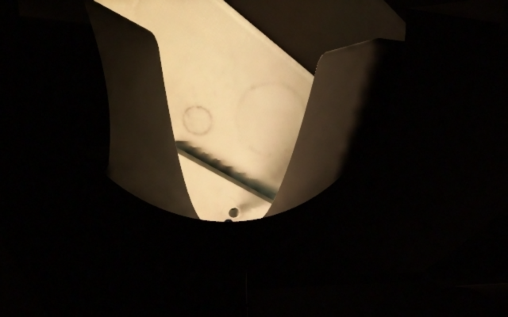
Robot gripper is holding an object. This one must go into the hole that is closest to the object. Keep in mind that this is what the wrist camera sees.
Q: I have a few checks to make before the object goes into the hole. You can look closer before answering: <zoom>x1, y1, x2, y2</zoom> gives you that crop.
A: <zoom>170, 170, 270, 270</zoom>
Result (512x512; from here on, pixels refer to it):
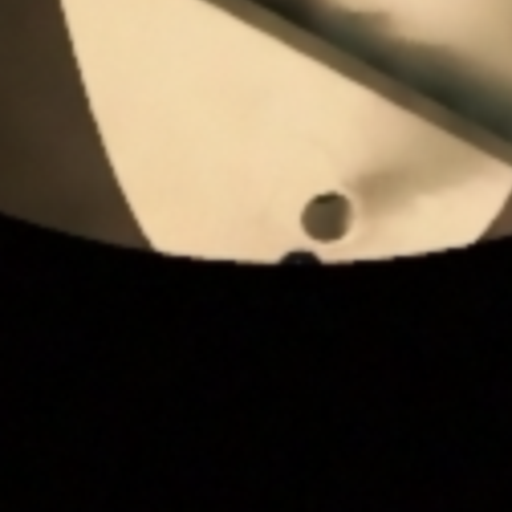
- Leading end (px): (298, 274)
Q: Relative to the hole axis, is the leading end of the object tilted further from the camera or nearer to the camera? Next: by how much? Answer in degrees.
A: Hard to tell from this view: probably between 4° further and 44° further. A closer look or another angle would help.
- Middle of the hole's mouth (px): (328, 217)
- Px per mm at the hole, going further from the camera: 5.5
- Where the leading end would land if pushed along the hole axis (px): (294, 223)
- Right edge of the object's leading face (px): (325, 270)
